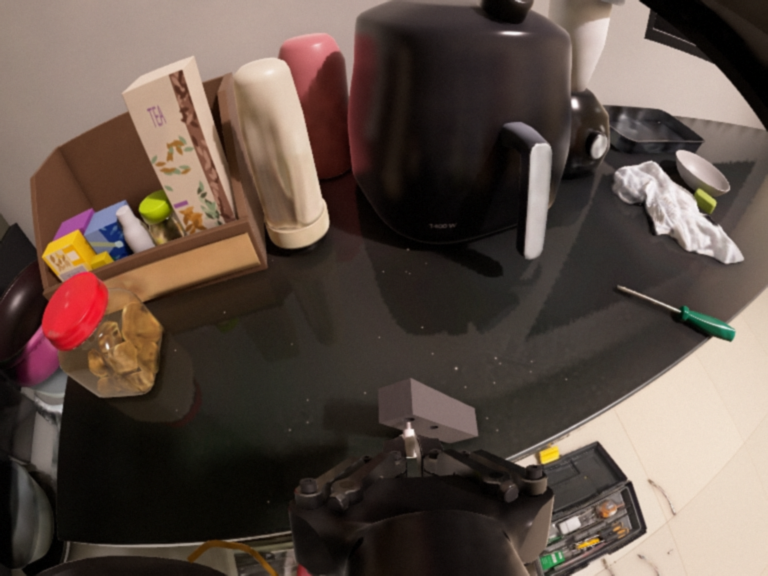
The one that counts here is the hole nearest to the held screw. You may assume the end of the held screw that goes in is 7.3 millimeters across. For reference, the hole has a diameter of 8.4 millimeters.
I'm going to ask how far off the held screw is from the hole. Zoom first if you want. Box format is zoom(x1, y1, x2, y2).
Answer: zoom(370, 400, 470, 500)
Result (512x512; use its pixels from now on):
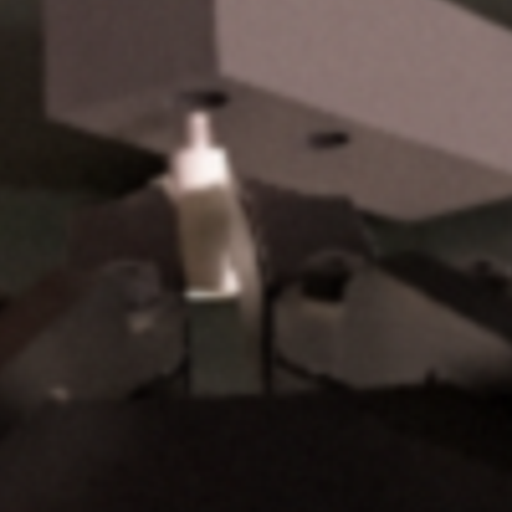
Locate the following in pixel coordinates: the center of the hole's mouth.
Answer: x=196, y=100
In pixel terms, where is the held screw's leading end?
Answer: x=194, y=112
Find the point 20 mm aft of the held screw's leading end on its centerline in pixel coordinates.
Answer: x=201, y=267
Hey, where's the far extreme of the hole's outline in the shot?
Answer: x=196, y=110
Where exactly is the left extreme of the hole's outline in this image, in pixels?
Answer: x=163, y=102
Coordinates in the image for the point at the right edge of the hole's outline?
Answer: x=229, y=98
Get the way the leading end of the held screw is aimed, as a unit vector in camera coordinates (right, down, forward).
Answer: [-0.03, -0.87, 0.50]
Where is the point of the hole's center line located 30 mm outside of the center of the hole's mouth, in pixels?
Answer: x=208, y=329
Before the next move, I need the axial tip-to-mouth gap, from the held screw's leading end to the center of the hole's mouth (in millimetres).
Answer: 1.5 mm
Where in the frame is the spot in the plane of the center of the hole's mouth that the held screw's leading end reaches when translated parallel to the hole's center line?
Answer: x=193, y=101
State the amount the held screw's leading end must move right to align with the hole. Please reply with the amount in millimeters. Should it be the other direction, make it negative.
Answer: 0.3
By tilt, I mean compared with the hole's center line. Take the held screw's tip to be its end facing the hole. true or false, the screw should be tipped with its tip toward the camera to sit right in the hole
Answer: false
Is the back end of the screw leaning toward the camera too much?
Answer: No
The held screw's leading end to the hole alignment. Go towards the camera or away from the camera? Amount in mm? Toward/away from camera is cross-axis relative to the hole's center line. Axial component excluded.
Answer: Hard to tell from this view: probably between 8.0 mm towards and 2.0 mm away. I'd look again from closer, or from another side.
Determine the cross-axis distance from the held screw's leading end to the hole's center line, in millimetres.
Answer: 0.4 mm
